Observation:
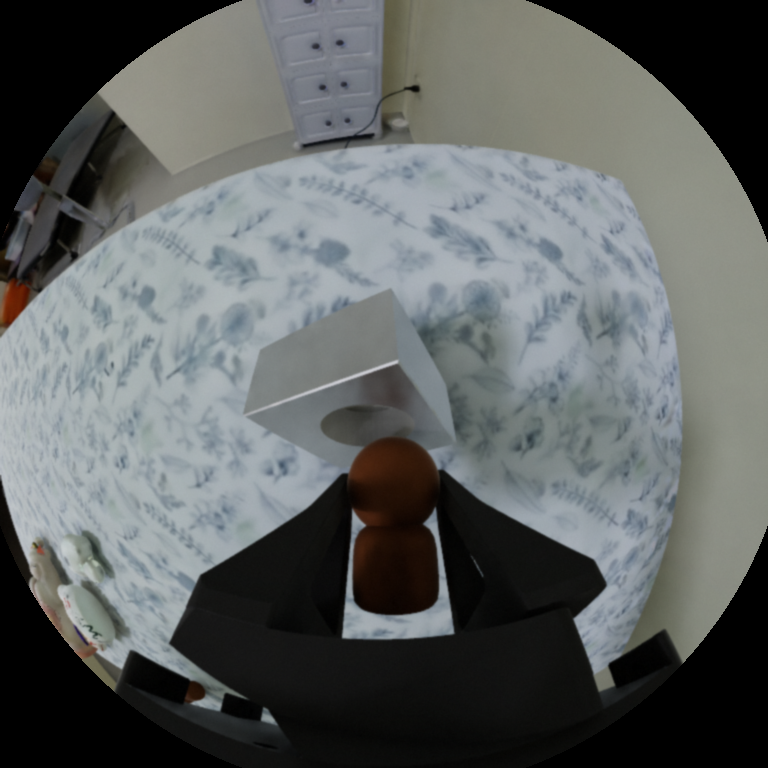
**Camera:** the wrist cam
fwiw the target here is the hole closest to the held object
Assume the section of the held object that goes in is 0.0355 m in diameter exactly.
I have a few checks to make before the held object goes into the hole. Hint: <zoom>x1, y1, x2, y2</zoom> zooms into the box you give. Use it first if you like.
<zoom>190, 330, 520, 660</zoom>
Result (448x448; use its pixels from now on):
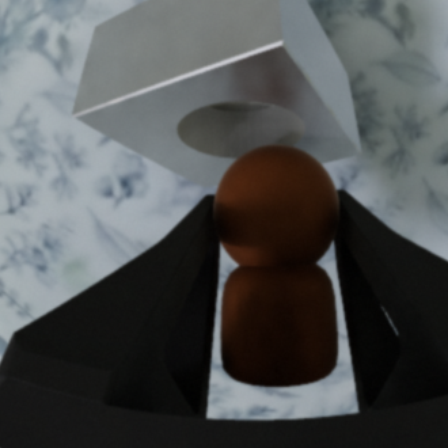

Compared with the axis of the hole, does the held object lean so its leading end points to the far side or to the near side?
Near side

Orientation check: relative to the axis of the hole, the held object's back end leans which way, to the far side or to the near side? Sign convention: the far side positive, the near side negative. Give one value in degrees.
8

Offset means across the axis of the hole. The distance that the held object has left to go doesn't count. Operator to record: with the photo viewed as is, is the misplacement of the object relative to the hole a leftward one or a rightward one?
Rightward

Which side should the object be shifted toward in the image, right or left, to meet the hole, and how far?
Left, 9.6 mm

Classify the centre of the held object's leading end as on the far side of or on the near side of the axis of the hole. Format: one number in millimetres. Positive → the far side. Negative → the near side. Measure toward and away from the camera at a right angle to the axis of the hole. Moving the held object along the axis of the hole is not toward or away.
6.8

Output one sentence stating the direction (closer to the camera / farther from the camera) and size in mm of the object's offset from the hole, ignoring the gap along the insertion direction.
The object is 6.8 mm farther from the camera.

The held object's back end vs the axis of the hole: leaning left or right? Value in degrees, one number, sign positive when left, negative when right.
1

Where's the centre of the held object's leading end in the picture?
(274, 146)

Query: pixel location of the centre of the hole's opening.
(241, 133)

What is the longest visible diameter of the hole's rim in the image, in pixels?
128

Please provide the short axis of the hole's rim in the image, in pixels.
57

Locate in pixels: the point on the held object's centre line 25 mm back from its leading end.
(277, 230)

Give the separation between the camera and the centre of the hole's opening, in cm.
10.9 cm

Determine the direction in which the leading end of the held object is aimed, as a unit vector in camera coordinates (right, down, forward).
[-0.02, -0.89, 0.46]

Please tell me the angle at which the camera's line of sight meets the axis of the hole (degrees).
64

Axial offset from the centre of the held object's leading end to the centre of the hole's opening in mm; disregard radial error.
1.3 mm

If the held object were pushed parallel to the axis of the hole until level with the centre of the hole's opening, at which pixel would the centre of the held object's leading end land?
(274, 142)

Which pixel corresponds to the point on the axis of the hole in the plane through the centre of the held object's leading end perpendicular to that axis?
(241, 138)

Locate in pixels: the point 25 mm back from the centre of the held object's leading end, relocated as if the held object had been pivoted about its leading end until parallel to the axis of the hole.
(279, 228)
